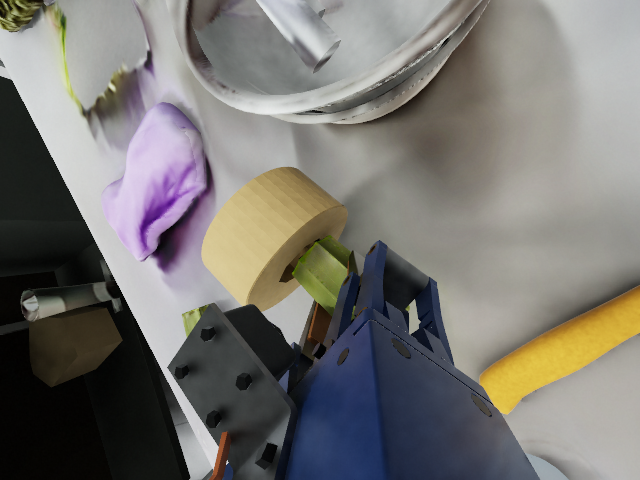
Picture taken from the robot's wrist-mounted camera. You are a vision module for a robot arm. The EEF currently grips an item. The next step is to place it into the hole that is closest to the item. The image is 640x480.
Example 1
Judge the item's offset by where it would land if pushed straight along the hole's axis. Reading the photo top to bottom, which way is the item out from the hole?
Toward the top

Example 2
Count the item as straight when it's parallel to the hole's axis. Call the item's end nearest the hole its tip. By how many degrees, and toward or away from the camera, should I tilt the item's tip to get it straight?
3 degrees, toward the camera.
